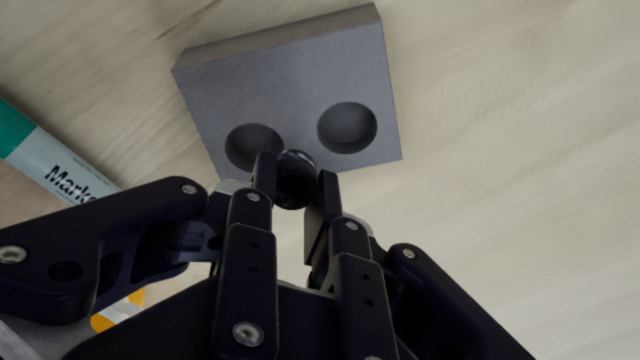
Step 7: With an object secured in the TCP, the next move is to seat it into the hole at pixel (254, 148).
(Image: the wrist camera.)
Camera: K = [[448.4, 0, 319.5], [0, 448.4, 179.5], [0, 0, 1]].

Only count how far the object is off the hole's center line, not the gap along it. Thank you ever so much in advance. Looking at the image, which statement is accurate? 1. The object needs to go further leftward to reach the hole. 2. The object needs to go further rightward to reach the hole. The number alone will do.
1
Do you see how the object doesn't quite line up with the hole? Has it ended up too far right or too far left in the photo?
It's ended up too far right.
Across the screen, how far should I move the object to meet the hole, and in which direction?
17 mm to the left
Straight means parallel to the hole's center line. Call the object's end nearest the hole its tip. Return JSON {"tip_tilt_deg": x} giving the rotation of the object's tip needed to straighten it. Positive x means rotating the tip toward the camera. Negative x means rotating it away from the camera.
{"tip_tilt_deg": 9}
